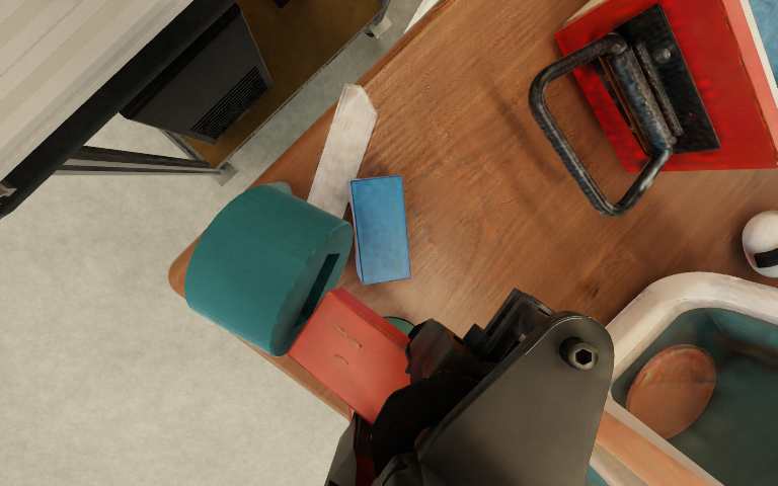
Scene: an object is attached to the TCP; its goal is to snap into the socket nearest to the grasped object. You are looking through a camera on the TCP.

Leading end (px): x=314, y=318
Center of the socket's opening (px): x=318, y=288
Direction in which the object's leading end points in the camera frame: [-0.81, -0.55, 0.20]
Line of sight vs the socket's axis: 76 degrees
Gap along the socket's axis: 5.4 mm

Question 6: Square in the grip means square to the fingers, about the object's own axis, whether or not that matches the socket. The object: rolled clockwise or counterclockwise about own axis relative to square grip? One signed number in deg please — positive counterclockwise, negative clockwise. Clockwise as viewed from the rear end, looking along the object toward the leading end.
-1

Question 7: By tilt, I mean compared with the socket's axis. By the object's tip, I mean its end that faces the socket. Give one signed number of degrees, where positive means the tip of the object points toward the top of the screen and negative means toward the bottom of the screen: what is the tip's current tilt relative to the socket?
9

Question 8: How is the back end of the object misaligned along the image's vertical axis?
Tilted down

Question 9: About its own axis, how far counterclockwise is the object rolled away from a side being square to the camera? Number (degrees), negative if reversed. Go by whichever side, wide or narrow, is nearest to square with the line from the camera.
22

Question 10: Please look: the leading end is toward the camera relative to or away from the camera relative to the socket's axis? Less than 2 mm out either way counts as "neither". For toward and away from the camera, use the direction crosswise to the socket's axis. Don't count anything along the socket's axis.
Toward

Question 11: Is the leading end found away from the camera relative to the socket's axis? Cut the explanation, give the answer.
No

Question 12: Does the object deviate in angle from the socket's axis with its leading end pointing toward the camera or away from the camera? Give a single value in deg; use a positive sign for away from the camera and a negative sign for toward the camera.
2

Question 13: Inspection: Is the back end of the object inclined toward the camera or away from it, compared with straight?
The back end is inclined 2° toward the camera.

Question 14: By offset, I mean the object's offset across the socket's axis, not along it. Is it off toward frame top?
No

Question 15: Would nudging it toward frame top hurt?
No
